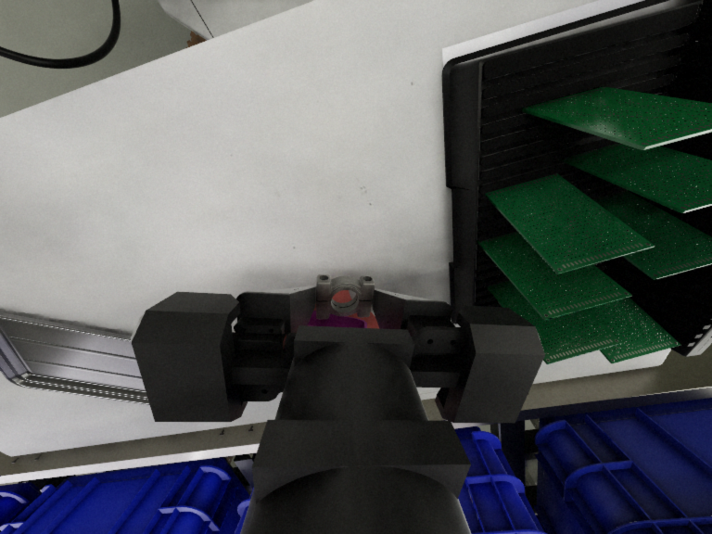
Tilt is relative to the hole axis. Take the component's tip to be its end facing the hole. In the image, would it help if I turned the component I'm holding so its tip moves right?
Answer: No
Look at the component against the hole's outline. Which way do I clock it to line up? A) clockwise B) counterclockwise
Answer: A
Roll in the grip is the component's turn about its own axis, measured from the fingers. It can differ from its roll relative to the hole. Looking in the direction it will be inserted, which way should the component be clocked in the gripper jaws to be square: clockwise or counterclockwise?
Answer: Clockwise
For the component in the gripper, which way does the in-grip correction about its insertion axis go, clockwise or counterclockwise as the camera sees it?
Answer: clockwise
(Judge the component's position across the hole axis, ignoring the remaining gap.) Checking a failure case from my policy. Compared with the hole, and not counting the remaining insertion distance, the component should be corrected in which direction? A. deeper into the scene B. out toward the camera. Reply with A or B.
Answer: B
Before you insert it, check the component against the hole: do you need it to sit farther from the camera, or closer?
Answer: Closer
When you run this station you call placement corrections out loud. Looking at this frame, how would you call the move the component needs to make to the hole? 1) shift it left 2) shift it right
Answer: 1
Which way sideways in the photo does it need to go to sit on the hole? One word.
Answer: left
